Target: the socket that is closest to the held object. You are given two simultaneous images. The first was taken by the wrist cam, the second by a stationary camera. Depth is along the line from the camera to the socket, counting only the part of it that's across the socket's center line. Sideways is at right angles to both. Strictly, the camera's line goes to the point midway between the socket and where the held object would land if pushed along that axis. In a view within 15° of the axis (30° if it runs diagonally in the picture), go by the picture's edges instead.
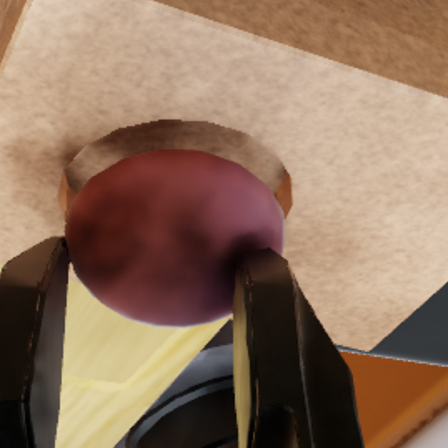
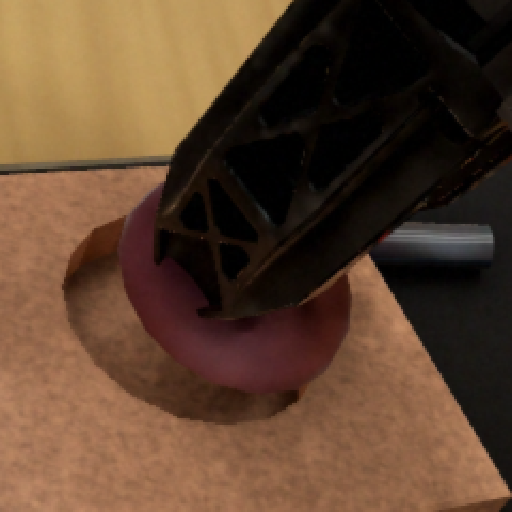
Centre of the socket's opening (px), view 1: (175, 201)
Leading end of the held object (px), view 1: (174, 226)
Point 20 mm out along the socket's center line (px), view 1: (176, 287)
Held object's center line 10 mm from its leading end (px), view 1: (175, 265)
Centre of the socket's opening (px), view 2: (194, 311)
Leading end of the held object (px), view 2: (227, 290)
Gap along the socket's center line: 8.9 mm
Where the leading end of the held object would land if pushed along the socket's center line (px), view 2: (209, 325)
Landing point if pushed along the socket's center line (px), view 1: (174, 189)
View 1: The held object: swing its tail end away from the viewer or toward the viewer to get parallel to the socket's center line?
Away
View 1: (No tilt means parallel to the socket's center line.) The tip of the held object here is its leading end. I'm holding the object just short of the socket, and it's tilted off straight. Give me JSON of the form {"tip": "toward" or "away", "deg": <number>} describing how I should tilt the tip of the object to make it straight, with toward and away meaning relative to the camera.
{"tip": "toward", "deg": 9}
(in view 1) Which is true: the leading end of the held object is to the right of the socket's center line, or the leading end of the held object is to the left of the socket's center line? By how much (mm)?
0.1 mm left
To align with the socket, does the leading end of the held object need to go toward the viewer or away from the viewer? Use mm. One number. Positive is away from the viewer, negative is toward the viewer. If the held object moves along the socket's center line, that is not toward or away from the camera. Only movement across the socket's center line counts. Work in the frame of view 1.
+3.4
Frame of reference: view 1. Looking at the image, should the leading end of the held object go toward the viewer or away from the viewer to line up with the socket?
Away
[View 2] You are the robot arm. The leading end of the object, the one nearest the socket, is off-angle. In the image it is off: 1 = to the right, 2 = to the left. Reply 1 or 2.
2
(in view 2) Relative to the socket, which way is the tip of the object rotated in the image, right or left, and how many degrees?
Left, 9 degrees
